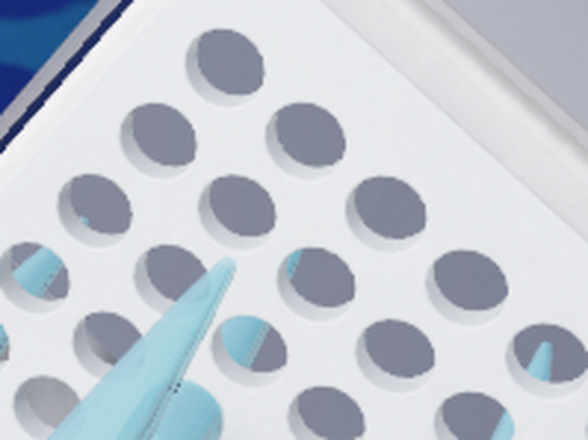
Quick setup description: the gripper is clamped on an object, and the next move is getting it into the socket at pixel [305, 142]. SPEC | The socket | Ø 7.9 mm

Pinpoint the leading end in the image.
(228, 264)

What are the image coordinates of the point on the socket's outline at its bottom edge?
(304, 180)

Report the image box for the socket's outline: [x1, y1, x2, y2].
[265, 103, 345, 180]

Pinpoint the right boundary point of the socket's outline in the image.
(345, 146)

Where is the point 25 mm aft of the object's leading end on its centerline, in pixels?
(121, 412)

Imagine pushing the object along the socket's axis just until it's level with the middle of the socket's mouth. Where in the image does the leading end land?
(335, 115)

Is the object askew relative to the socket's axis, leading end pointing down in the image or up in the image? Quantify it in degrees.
up, 2.6 degrees

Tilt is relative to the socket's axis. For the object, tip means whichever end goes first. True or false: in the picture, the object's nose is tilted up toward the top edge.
True

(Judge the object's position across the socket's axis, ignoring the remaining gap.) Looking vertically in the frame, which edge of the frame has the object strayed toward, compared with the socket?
The top edge

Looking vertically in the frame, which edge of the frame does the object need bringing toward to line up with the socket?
The bottom edge

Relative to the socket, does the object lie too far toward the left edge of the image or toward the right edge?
It lies too far toward the right edge.
